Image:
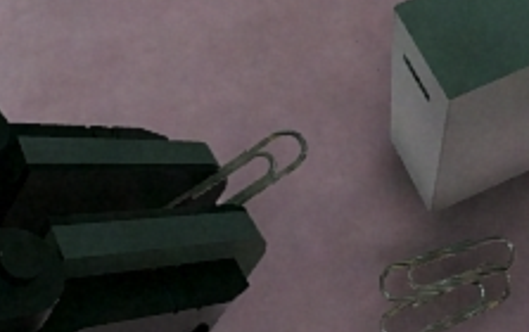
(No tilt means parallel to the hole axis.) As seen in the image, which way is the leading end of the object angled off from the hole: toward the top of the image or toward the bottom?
top
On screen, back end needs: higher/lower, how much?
Higher, 9.6°
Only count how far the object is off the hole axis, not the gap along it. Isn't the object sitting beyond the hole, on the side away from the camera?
No
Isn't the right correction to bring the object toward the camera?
No
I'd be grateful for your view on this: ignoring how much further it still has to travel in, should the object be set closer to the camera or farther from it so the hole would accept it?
farther
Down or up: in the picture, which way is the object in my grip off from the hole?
down
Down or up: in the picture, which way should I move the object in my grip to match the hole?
up
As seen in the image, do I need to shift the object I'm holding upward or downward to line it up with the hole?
upward
